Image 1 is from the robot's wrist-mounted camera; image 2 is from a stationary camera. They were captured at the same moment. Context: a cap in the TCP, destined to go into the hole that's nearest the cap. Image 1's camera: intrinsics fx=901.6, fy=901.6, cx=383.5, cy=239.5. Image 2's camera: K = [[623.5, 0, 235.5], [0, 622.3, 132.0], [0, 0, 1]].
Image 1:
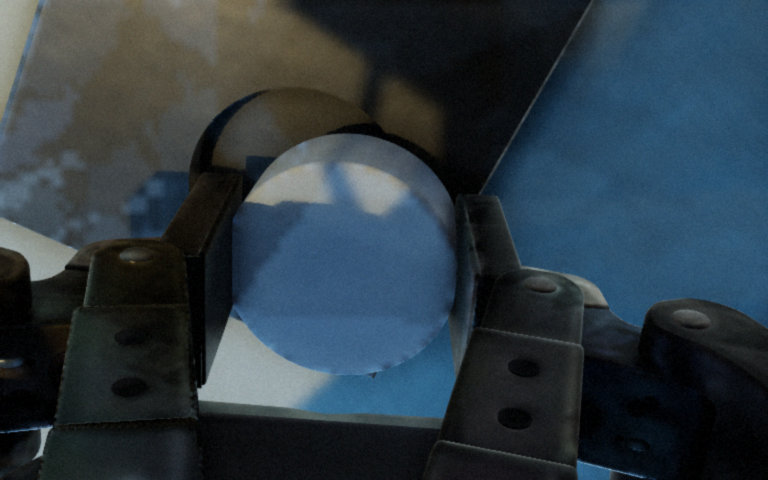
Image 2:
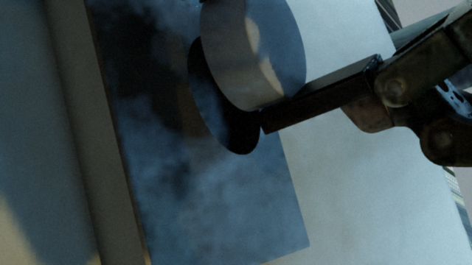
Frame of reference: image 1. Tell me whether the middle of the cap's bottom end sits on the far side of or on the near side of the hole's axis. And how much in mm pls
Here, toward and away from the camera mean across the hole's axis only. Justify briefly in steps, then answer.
Image 1: leading end at (351, 238), hole at (297, 193)
Image 2: leading end at (235, 52), hole at (226, 94)
Let g be the gap along the axis, d the offset away from image 1's camera, and s the offset to the right in image 1
s ≈ 11.6 mm
In image 1 it looks 4.6 mm out along the axis: 0.4 g + 0.91 d - 0.08 s = 4.6
In image 2 it looks 7.7 mm out along the axis: 0.89 g + 0.46 d + 0.03 s = 7.7
Solving: g = 6.6 mm, d = 3.2 mm
=> far side, 3.2 mm
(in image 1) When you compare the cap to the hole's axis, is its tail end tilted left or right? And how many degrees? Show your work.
Leading end at (351, 238)
10 mm back along its center line: (343, 260)
If it were straight, that would be at (347, 262)
The difference has a component of 4.0 px left
At about 5.83 px/mm, that's 4.0 / 5.83 = 0.7 mm
Its tail end leans asin(0.7 / 10) = 4° that way, so its leading end points right
=> left, 4°
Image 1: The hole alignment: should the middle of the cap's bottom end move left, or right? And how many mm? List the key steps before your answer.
Leading end at (351, 238), hole at (297, 193)
Gap along the axis ≈ 6.8 mm
Pushed straight in, it lands at (353, 222)
Its miss has a component of 62.0 px right
Scale that way ≈ 5.35 px/mm
Offset = 62.0 / 5.35 = 11.6 mm
=> left, 11.6 mm
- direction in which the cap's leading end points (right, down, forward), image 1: [0.10, -0.39, 0.91]
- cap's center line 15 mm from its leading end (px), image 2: (276, 37)
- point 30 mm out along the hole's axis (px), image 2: (309, 60)
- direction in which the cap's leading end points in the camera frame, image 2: [-0.84, 0.24, 0.49]
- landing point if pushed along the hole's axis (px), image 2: (218, 59)
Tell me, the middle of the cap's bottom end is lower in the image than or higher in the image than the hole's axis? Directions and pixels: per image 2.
higher
